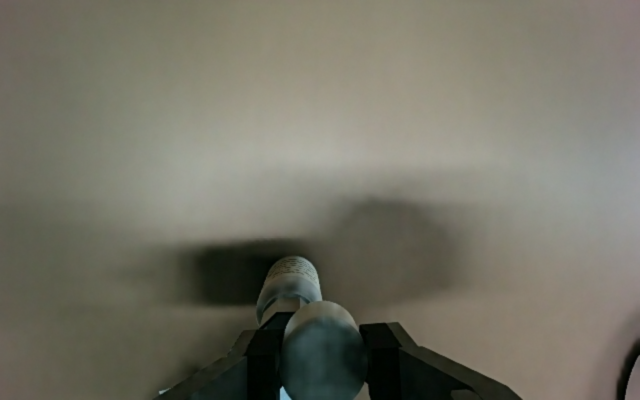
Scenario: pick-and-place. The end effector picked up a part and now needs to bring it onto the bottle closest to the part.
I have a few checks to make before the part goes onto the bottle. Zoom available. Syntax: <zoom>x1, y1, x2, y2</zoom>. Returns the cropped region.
<zoom>200, 180, 420, 400</zoom>
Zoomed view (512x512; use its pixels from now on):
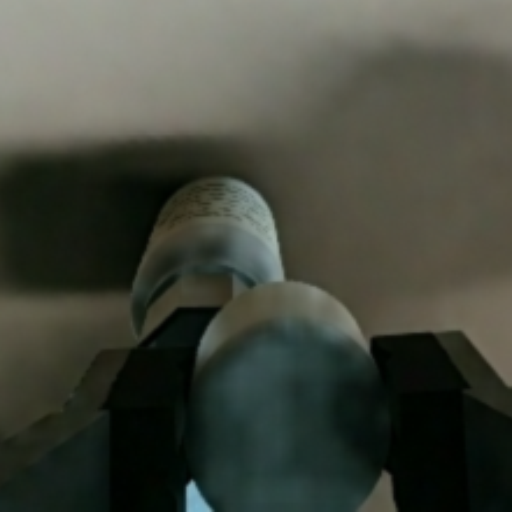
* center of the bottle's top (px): [203, 369]
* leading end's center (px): [282, 370]
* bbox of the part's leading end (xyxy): [194, 279, 368, 464]
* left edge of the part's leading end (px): [194, 377]
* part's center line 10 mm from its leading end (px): [287, 411]
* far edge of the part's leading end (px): [285, 464]
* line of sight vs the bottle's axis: 38.2°
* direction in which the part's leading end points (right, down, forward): [-0.06, 0.09, 0.99]
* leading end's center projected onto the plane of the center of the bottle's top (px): [280, 358]
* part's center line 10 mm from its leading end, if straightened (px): [289, 421]
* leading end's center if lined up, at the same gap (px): [202, 382]
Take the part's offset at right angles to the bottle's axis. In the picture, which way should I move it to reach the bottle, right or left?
left
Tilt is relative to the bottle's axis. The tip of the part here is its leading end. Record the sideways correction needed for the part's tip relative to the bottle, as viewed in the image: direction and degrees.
Left, 1.7°
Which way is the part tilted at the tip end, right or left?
Right
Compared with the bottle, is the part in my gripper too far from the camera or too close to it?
It's too close to the camera.
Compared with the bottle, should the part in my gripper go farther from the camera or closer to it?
It should go farther from the camera.
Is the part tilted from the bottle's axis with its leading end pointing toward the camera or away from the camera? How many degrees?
8.9° away
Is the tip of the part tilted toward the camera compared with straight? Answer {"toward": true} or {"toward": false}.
{"toward": false}
